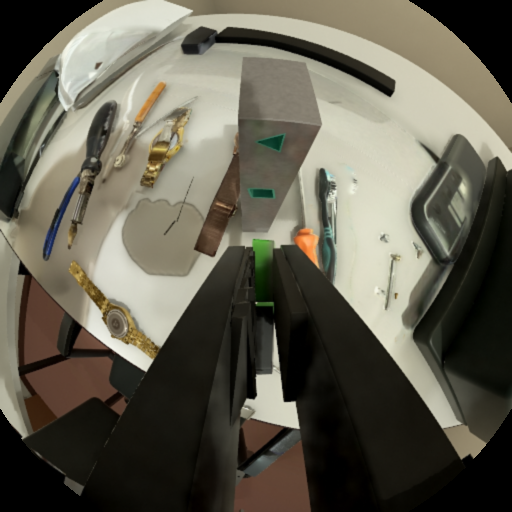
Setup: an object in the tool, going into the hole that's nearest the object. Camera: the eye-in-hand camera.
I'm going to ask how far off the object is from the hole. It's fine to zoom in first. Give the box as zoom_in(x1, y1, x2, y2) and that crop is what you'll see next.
zoom_in(140, 130, 350, 340)
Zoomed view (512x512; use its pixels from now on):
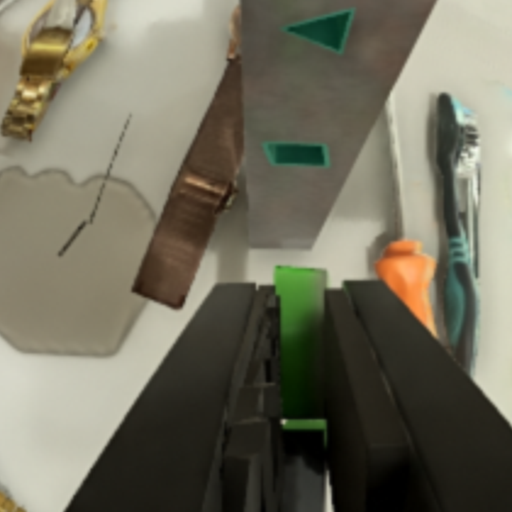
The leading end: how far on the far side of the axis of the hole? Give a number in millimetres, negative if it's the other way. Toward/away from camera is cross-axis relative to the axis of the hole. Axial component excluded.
-6.9
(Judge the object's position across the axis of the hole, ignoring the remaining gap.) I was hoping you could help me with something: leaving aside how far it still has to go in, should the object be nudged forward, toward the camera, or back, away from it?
back
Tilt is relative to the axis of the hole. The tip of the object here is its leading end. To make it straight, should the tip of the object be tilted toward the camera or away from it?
The tip should be tilted 7° toward the camera.
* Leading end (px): x=303, y=269
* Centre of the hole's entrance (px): x=298, y=155
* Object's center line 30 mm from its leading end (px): x=302, y=448
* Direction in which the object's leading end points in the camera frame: [0.01, -0.98, 0.22]
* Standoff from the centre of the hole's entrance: 24.2 mm
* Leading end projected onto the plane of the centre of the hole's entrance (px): x=302, y=140
